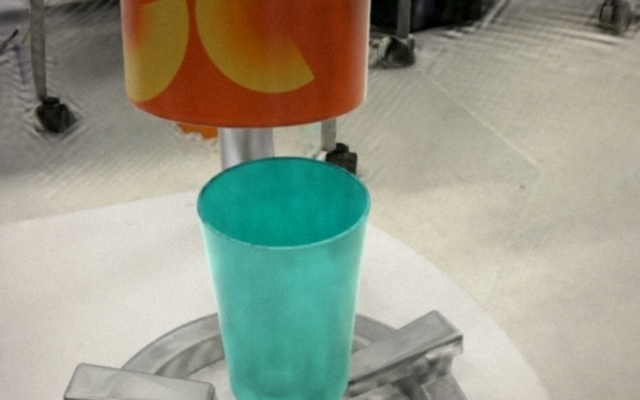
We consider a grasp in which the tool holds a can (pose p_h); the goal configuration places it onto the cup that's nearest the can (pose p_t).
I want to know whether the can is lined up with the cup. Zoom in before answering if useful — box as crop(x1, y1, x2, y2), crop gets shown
crop(60, 0, 440, 380)
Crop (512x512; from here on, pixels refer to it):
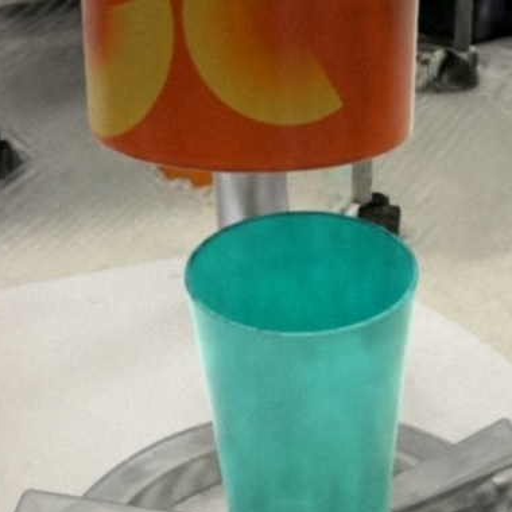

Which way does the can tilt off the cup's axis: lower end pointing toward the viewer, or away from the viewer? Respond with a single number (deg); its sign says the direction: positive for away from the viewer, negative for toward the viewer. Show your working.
Lower end at (252, 128)
20 mm back along its center line: (252, 29)
If it were straight, that would be at (248, 34)
The difference has a component of 6.7 px away from the viewer
At about 1.85 px/mm, that's 6.7 / 1.85 = 3.6 mm
Its top leans asin(3.6 / 20) = 10° that way, so its lower end points toward the viewer
So: -10

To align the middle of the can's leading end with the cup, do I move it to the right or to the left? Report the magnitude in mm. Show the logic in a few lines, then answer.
Lower end at (252, 128), cup at (301, 267)
Gap along the axis ≈ 26.6 mm
Pushed straight on, it lands at (257, 240)
Its miss has a component of 42.5 px to the left
Scale that way ≈ 4.74 px/mm
Offset = 42.5 / 4.74 = 9.0 mm
So: 9.0 mm right

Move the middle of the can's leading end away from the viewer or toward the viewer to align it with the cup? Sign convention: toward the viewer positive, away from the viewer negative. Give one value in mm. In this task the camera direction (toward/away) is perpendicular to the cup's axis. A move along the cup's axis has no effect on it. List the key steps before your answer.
Lower end at (252, 128), cup at (301, 267)
Gap along the axis ≈ 26.6 mm
Pushed straight on, it lands at (257, 240)
Its miss has a component of 28.3 px away from the viewer
Scale that way ≈ 2.46 px/mm
Offset = 28.3 / 2.46 = 11.5 mm
So: 11.5

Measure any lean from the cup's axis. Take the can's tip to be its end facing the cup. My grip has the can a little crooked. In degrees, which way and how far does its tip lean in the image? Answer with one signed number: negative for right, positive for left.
2°

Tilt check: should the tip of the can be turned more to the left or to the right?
right

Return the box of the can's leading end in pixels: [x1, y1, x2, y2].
[89, 91, 412, 175]

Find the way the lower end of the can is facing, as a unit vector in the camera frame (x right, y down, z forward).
[-0.02, 0.93, 0.37]

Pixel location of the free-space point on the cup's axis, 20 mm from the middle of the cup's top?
(299, 182)

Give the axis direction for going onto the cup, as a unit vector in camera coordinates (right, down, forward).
[0.00, 0.85, 0.53]

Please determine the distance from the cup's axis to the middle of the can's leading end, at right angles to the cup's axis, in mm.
14.6
